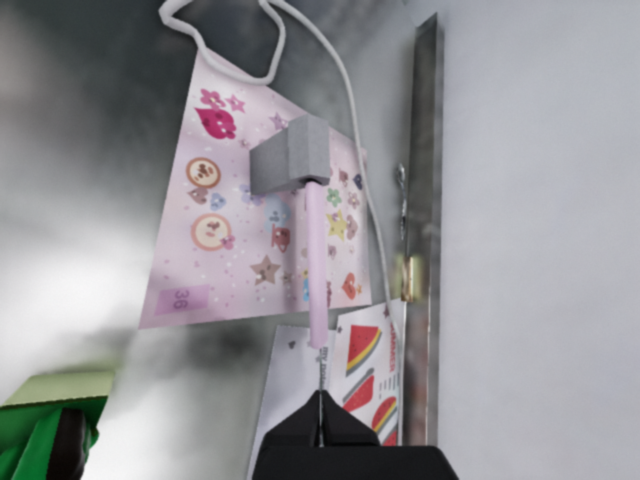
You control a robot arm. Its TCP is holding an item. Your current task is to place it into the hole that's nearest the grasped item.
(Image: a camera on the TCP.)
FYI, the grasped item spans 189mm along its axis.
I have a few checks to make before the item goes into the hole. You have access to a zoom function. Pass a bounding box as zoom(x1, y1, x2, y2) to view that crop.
zoom(270, 160, 370, 260)
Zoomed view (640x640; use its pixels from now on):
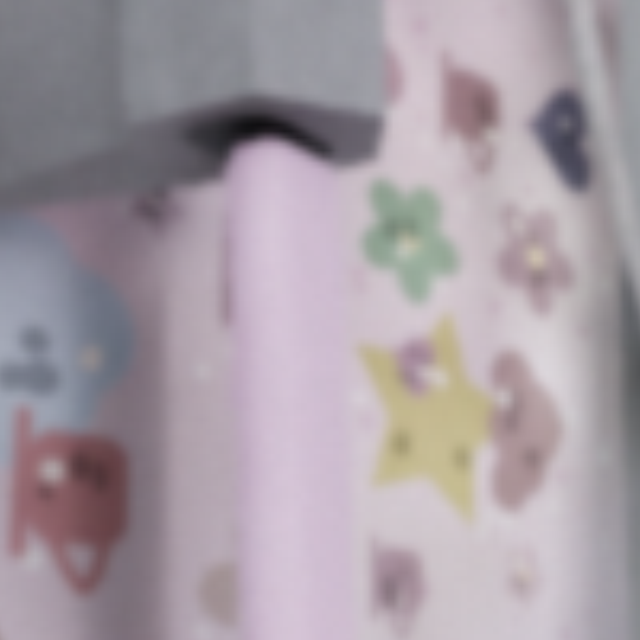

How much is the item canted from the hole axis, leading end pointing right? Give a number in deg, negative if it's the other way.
+1

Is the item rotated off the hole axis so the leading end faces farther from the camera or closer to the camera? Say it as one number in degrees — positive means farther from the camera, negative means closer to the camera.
0

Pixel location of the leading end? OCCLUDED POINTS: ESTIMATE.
(284, 150)

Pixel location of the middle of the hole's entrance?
(259, 144)

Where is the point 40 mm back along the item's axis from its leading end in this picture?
(293, 526)

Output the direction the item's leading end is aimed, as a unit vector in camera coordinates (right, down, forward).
[-0.03, -1.00, 0.03]

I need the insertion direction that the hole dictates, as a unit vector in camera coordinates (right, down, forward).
[-0.04, -1.00, 0.03]

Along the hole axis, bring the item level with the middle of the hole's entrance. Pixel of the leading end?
(283, 134)

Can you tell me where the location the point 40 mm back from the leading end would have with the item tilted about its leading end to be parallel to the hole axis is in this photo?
(298, 526)

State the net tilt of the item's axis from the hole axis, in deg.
1°
